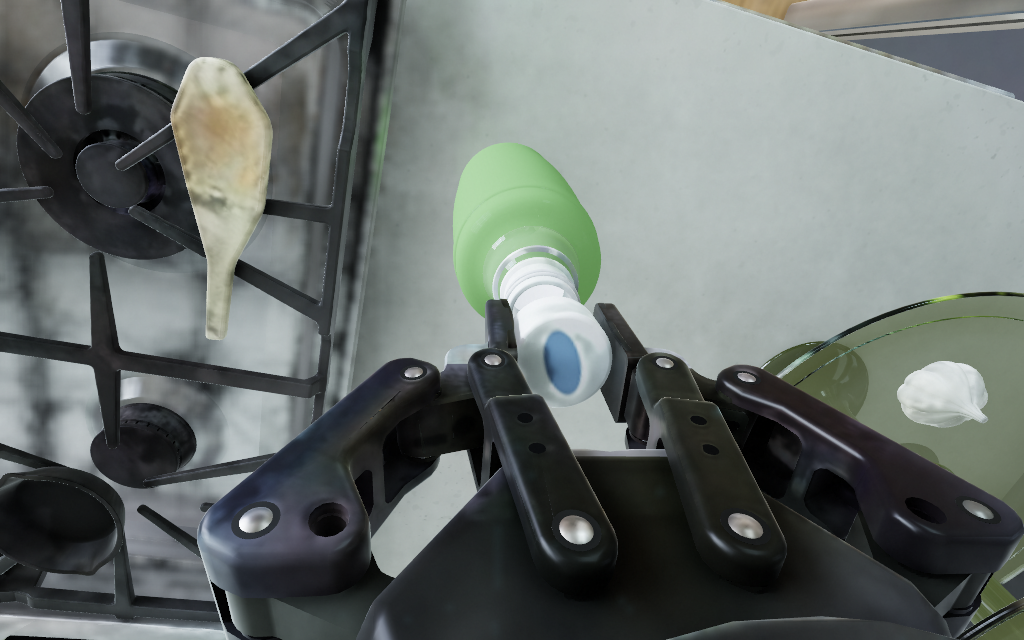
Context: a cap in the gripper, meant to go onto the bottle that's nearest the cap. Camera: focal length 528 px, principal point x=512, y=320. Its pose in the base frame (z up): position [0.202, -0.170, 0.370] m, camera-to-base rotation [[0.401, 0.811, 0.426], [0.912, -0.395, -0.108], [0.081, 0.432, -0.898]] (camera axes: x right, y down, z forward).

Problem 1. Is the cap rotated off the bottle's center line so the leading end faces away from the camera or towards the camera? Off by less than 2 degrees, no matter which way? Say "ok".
away
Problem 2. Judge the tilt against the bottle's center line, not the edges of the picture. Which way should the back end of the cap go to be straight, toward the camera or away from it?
Away from the camera, by 7°.
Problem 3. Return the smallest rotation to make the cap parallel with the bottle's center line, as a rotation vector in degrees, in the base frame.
[4, 6, 0]
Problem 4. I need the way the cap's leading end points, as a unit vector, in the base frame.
[0.11, -0.07, -0.99]
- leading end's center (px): x=552, y=341
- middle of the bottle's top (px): x=543, y=314
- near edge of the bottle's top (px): x=533, y=281
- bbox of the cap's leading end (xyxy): [505, 296, 599, 385]
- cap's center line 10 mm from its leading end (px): x=558, y=353
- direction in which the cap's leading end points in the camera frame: [-0.10, -0.32, 0.94]
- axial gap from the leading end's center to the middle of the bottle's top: 20.9 mm
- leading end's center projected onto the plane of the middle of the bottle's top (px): x=543, y=313
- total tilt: 7 degrees
